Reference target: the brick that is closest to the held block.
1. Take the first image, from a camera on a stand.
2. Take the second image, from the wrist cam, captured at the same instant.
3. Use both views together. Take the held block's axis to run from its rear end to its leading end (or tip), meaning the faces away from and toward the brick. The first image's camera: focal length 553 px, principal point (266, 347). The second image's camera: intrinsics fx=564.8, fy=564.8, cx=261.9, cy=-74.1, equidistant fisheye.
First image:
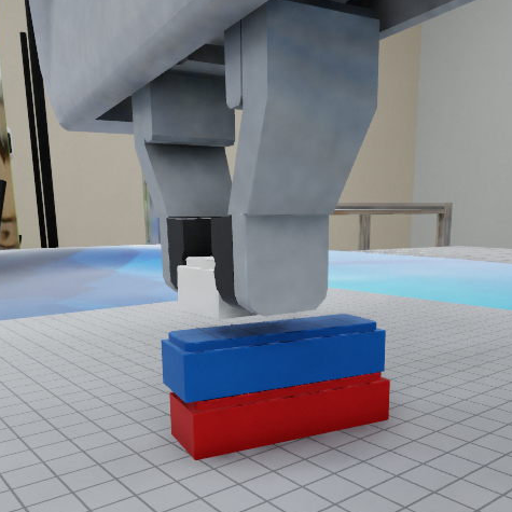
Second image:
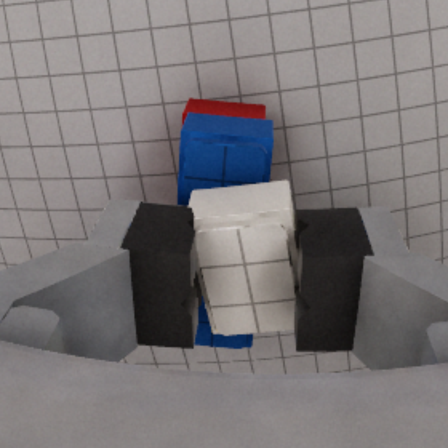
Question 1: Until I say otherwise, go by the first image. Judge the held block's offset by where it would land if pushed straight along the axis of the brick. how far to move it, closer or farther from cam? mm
closer, 3 mm
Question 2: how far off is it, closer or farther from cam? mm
farther, 3 mm
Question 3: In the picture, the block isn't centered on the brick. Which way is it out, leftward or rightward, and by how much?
Leftward, 7 mm
